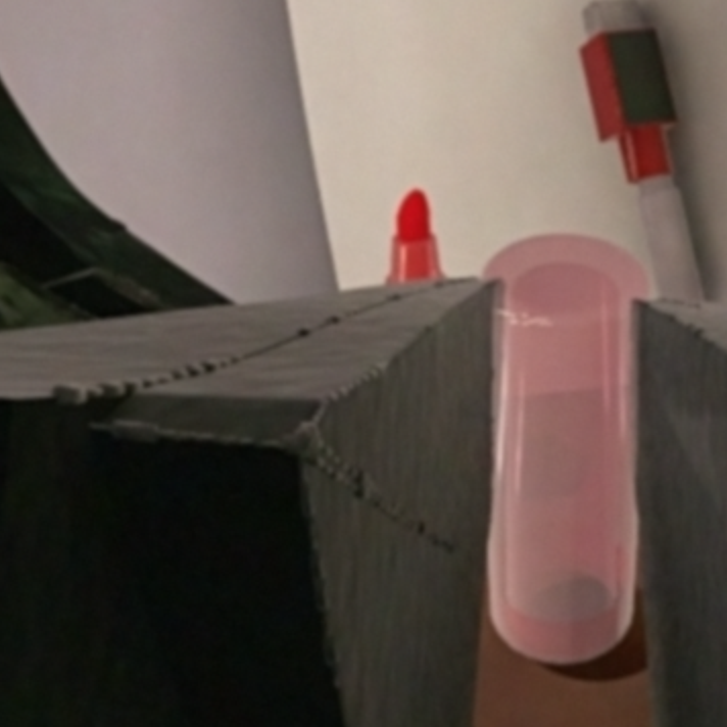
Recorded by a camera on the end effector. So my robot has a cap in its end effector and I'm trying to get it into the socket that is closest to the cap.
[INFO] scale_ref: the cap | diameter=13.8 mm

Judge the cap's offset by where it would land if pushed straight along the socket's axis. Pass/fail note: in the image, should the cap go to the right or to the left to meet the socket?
To the right
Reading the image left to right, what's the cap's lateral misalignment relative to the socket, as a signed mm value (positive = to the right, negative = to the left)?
-3.4 mm
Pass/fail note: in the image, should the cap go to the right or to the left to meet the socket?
To the right
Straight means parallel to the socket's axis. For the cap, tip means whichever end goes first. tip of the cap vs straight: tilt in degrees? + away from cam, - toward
+7°
